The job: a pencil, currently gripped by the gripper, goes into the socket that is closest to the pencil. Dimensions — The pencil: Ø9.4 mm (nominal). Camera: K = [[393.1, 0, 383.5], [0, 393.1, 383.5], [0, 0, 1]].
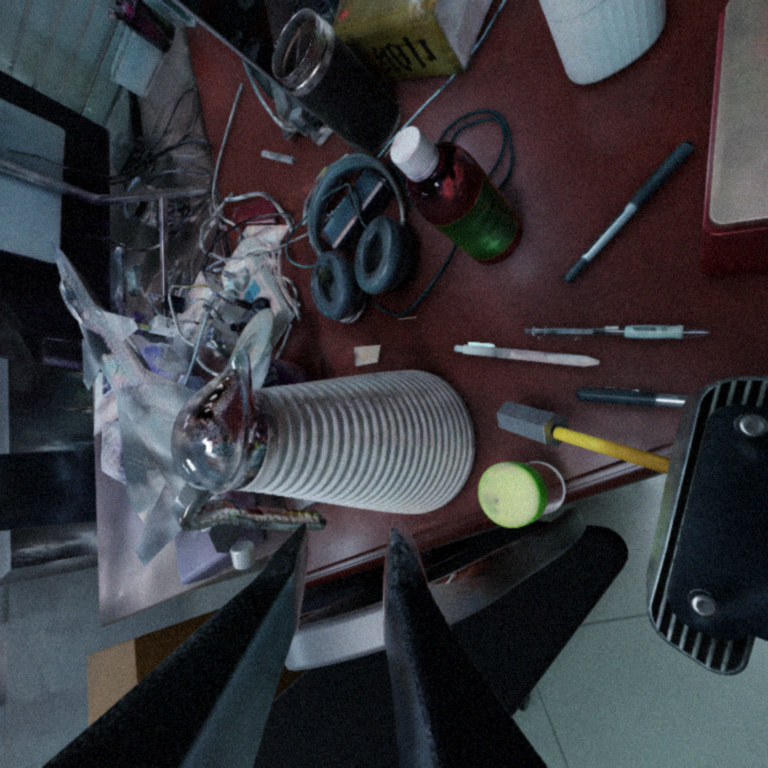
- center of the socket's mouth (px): [556, 430]
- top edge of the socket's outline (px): [558, 423]
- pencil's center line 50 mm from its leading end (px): [623, 452]
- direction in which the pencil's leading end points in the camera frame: [-0.42, -0.13, 0.90]
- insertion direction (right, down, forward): [-0.39, -0.13, 0.91]
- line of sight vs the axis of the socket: 49°
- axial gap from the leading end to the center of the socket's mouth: 2.0 mm
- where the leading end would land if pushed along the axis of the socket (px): [555, 432]
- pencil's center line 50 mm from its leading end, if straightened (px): [621, 452]
